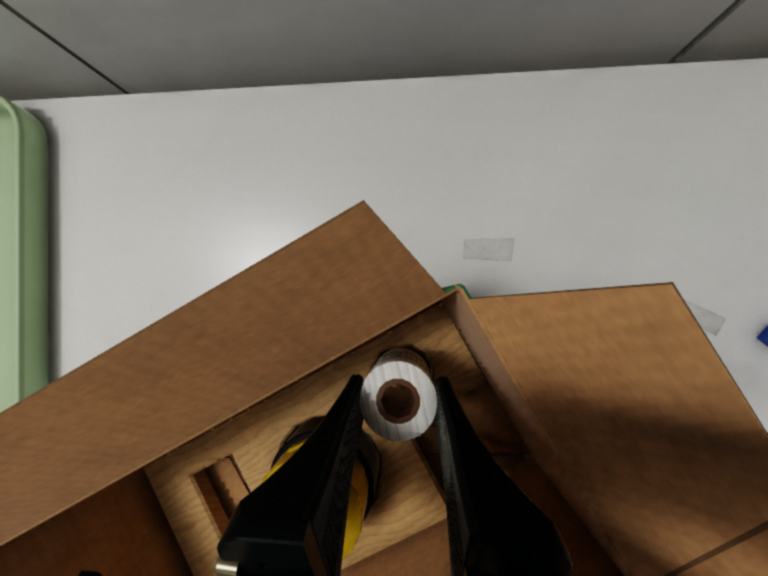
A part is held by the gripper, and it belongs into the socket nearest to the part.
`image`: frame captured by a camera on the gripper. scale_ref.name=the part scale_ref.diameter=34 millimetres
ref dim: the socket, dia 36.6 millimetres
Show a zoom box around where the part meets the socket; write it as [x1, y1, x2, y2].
[350, 330, 460, 440]
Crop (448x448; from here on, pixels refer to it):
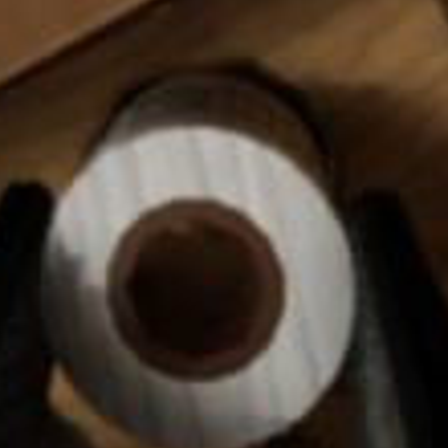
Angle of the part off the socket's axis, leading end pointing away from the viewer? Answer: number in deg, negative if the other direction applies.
4
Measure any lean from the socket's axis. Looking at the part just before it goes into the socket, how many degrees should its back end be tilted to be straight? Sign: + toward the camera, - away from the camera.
-4°
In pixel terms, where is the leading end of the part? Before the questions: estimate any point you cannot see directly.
(208, 193)
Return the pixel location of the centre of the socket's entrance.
(211, 188)
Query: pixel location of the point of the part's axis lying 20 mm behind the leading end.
(203, 227)
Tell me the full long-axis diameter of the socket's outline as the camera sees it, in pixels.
267
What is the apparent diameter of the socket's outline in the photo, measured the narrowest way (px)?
254
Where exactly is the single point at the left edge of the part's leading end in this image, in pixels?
(93, 178)
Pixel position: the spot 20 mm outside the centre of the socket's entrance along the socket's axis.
(207, 230)
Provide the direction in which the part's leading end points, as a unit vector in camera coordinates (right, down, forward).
[0.09, 0.09, 0.99]
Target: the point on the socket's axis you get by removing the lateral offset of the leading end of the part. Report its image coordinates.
(210, 195)
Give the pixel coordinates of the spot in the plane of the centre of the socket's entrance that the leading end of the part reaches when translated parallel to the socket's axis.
(208, 185)
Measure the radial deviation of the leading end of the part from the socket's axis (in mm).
0.5
